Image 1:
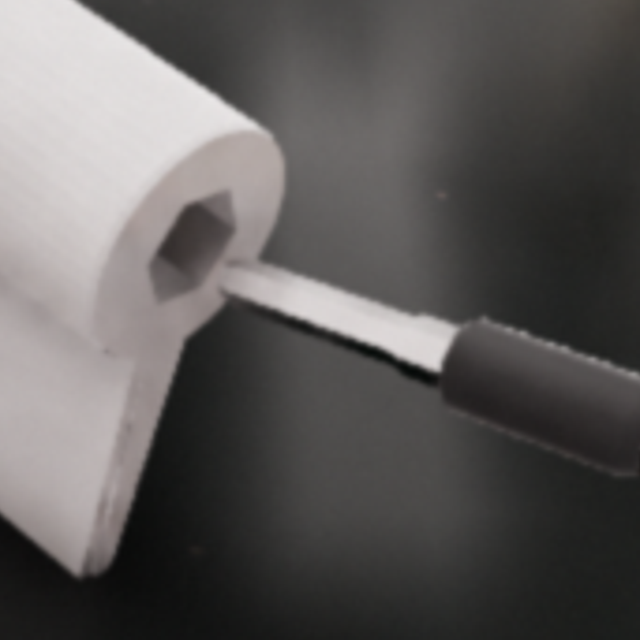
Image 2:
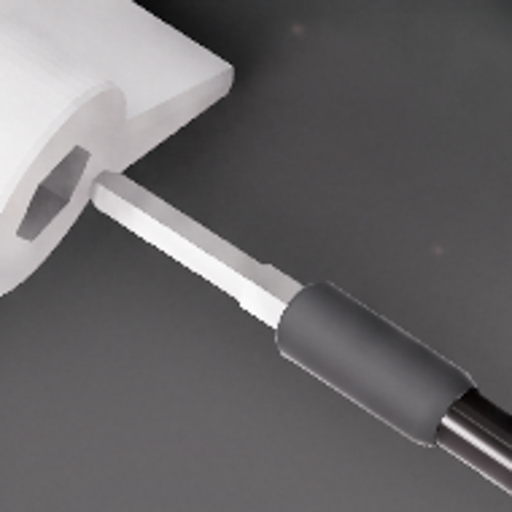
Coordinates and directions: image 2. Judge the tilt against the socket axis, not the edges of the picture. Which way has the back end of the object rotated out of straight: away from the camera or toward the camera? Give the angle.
Toward the camera, 14°
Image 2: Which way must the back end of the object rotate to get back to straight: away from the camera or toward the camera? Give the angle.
Away from the camera, 14°
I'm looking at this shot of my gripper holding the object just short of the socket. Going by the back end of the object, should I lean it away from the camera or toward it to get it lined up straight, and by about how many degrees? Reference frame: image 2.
Away from the camera, 14°
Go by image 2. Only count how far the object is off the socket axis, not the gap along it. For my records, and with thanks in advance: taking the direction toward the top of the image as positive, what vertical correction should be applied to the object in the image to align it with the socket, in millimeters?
-2.7 mm
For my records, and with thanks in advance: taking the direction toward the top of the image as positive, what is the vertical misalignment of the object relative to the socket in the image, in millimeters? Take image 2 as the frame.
+2.7 mm
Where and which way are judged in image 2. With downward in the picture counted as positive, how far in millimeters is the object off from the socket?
-2.7 mm
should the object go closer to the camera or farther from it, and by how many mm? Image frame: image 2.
closer to the camera, 0.8 mm
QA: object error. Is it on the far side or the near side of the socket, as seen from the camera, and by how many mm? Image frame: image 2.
Far side, 0.8 mm
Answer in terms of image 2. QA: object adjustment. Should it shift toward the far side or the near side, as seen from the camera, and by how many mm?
Near side, 0.8 mm
